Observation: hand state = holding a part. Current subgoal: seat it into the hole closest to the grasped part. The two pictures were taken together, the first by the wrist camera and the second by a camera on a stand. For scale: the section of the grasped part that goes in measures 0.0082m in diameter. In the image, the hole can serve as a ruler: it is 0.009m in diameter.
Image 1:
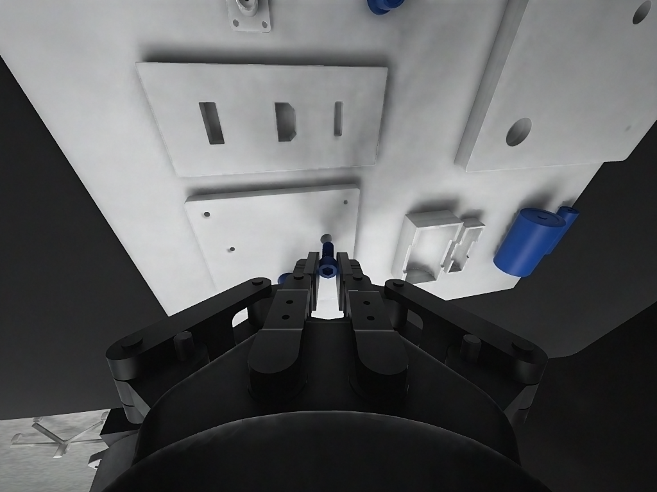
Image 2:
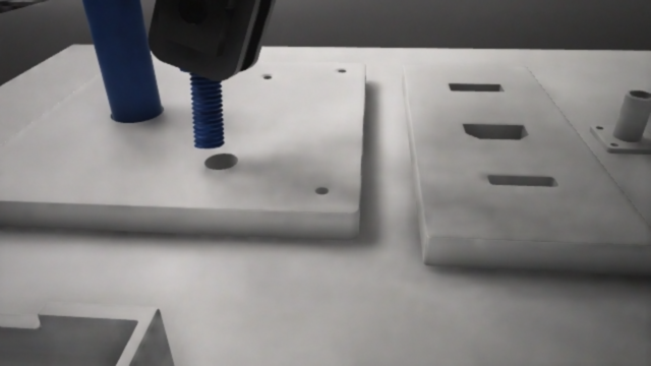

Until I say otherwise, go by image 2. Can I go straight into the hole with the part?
No. Tilt the part's back end 5° left and 12° to the near side, pivoting on its leading end. Shift the part 2.6 mm right and 0.7 mm to the near side. Then push it straight in.
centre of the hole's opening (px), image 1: (326, 239)
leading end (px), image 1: (328, 245)
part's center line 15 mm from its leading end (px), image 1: (327, 258)
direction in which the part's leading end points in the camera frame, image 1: [0.00, -0.60, 0.80]
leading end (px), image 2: (209, 145)
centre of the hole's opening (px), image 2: (221, 161)
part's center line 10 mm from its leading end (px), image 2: (207, 109)
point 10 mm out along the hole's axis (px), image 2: (216, 129)
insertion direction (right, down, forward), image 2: [0.01, 0.85, 0.53]
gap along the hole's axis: 5.0 mm
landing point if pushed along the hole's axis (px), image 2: (211, 161)
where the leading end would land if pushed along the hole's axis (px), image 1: (326, 241)

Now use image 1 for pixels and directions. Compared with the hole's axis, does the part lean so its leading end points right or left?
right

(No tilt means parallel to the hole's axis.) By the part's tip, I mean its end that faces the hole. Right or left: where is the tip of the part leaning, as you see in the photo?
right
